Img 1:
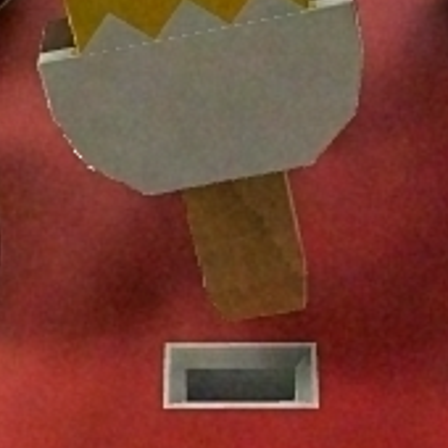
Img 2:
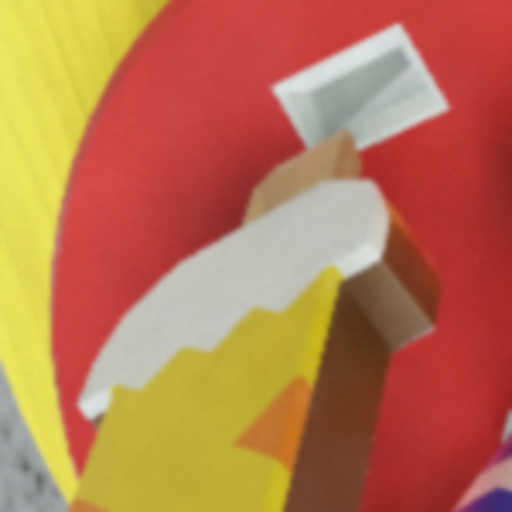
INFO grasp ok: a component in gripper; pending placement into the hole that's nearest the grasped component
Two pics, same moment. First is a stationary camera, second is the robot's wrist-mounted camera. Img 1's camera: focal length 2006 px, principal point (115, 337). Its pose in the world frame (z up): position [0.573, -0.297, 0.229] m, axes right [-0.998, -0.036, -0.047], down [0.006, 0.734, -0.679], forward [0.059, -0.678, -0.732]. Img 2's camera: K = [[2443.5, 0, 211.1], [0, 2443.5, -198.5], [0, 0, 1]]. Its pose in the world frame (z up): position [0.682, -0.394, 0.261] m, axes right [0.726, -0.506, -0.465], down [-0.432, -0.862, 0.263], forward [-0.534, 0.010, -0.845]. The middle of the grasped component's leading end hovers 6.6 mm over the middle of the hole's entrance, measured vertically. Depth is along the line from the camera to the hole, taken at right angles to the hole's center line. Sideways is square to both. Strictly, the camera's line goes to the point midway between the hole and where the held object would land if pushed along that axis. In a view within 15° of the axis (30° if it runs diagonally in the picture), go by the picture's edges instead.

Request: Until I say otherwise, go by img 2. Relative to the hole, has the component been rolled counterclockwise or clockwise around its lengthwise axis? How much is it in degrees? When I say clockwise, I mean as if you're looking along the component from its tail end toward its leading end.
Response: 1° counterclockwise

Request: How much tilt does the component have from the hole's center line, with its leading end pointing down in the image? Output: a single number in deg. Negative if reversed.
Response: -16

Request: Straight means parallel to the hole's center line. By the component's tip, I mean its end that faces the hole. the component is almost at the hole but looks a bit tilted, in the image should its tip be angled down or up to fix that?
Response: its tip should be angled down.

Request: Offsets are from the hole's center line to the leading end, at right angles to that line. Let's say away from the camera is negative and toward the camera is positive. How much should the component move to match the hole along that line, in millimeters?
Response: +2.5 mm

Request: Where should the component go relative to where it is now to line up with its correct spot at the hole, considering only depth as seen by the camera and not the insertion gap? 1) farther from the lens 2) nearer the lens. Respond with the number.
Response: 2

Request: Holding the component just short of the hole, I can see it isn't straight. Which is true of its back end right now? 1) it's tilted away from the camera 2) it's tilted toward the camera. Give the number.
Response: 2

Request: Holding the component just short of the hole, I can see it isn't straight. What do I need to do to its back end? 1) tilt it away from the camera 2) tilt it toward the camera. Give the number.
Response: 1
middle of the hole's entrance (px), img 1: (240, 375)
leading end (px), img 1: (264, 313)
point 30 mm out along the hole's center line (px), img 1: (239, 127)
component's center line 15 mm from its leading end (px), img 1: (230, 169)
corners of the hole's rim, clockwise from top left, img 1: (176, 351), (304, 351), (306, 398), (175, 399)
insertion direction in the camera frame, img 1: [0.05, 0.68, 0.73]
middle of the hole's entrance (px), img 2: (359, 97)
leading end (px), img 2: (314, 154)
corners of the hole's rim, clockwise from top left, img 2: (287, 93), (396, 39), (432, 101), (323, 153)
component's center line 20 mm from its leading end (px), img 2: (274, 289)
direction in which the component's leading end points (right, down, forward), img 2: [0.18, -0.36, 0.91]
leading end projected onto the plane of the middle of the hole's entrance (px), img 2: (348, 123)
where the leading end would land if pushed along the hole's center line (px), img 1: (264, 362)
